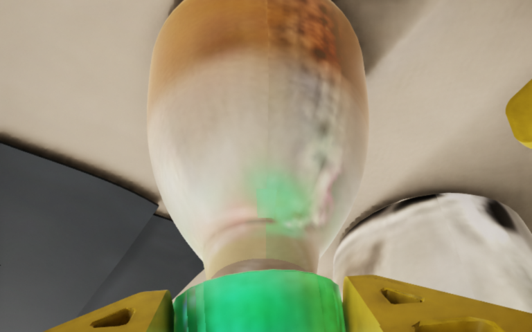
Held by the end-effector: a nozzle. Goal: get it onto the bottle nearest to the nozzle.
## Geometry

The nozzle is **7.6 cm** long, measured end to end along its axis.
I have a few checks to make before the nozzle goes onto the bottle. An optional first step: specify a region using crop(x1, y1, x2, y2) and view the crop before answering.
crop(110, 82, 360, 332)
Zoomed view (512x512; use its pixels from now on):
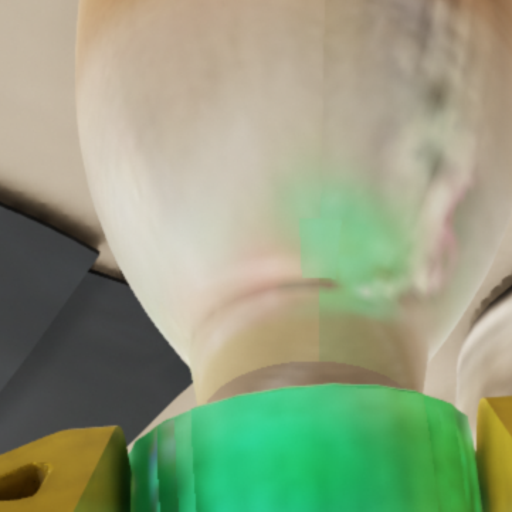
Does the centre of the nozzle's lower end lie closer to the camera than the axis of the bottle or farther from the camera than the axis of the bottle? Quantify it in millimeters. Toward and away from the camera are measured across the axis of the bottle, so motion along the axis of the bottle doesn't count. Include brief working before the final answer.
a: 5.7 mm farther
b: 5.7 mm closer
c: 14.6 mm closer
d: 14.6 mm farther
Leading end at (300, 443), bottle at (309, 424)
Gap along the axis ≈ 10.9 mm
Pushed straight on, it lands at (299, 346)
Its miss has a component of 77.6 px closer to the camera
Scale that way ≈ 5.3 px/mm
Offset = 77.6 / 5.3 = 14.6 mm
=> c
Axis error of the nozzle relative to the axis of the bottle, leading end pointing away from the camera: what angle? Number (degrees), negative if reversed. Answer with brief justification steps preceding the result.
If it were straight, the nozzle would be seen about 60° from end-on
It's seen about 72° from end-on
Its tail end leans 72 - 60 = 12° farther from the camera, so its leading end points closer to the camera
=> -12
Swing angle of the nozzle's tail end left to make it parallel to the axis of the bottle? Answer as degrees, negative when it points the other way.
4
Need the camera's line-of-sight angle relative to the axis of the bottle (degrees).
59°
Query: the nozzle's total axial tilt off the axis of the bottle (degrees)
13°
